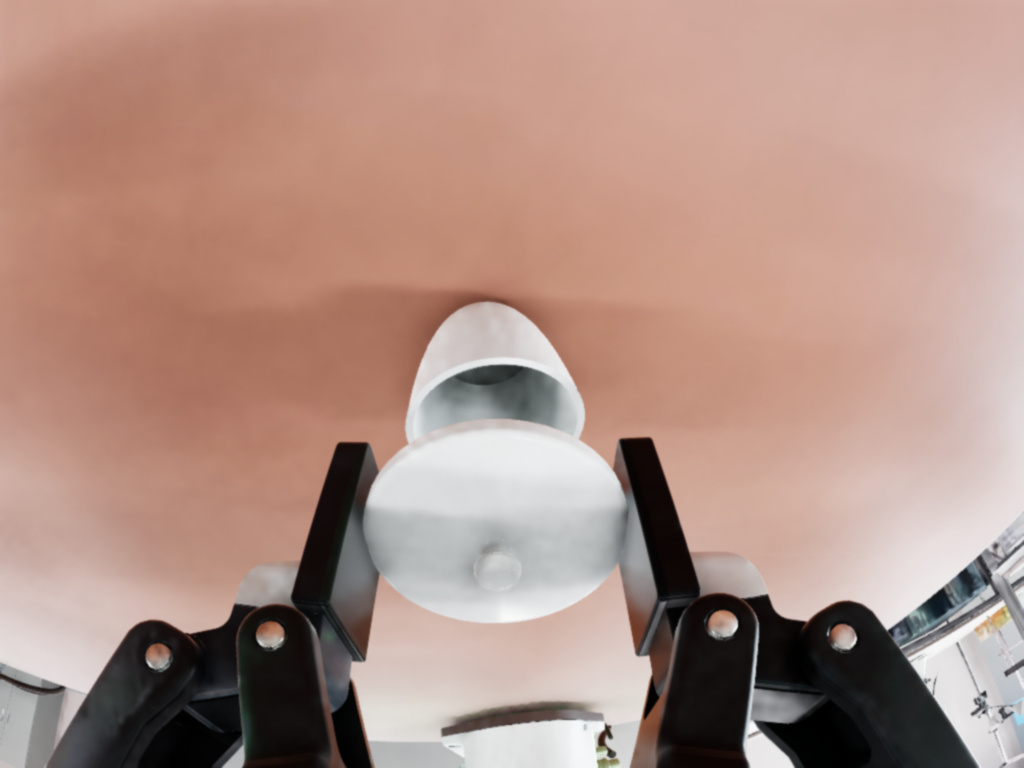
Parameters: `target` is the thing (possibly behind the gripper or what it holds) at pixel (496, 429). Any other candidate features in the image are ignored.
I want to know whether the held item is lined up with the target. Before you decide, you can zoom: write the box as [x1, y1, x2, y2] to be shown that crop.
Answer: [270, 200, 730, 660]
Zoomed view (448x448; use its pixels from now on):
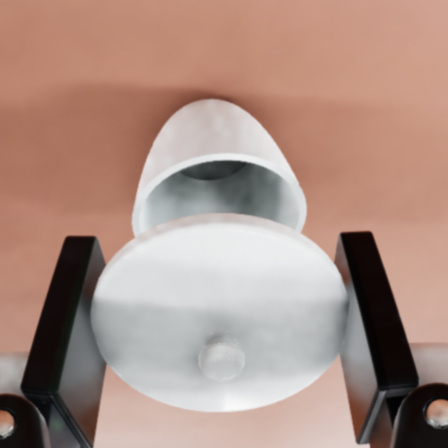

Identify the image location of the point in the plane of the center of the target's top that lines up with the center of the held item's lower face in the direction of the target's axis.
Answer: (208, 217)

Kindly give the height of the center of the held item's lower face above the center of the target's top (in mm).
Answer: 29.4 mm

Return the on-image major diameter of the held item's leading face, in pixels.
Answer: 253 px

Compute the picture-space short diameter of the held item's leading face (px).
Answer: 186 px

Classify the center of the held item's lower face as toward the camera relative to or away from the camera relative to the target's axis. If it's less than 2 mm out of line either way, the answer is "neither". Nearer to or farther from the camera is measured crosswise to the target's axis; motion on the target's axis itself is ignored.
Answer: toward

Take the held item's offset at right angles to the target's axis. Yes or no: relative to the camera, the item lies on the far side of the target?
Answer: No

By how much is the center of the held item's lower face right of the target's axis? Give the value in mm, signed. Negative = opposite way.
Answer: -2.7

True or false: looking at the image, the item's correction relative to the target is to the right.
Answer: True

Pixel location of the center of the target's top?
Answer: (220, 223)

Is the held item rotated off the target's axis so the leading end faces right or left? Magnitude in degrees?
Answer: right, 3.2 degrees

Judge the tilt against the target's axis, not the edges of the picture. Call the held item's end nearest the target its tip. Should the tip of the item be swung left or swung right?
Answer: It should be swung left.

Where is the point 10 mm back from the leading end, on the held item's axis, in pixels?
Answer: (221, 357)

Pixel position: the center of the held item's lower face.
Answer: (220, 320)

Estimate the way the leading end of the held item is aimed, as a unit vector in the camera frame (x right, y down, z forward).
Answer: [-0.04, -0.45, 0.89]

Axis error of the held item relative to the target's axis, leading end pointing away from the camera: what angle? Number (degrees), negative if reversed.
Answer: 14.5

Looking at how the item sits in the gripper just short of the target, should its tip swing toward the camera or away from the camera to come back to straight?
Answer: Its tip should swing 14.5° toward the camera.

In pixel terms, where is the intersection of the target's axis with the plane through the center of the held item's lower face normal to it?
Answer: (234, 325)
